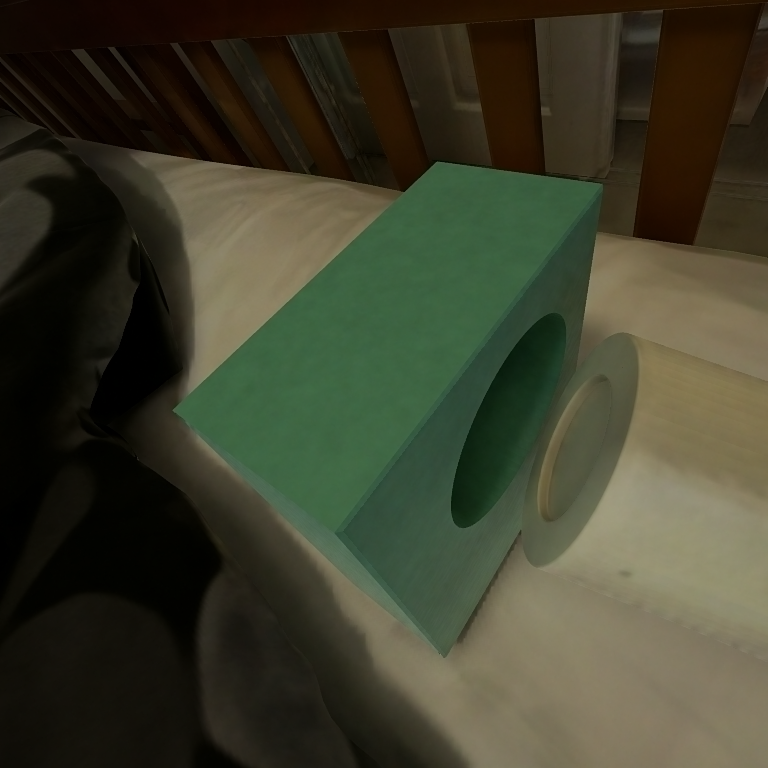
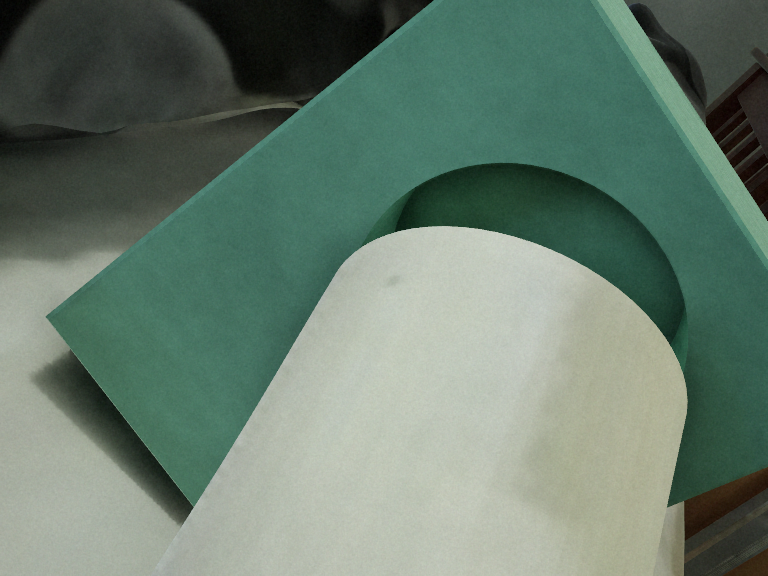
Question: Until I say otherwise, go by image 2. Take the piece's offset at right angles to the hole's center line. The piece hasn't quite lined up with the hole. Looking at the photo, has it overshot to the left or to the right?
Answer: It has overshot to the right.
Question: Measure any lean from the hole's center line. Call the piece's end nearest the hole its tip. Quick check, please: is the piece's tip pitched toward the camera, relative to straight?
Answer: Yes
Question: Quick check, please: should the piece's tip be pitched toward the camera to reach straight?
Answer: No
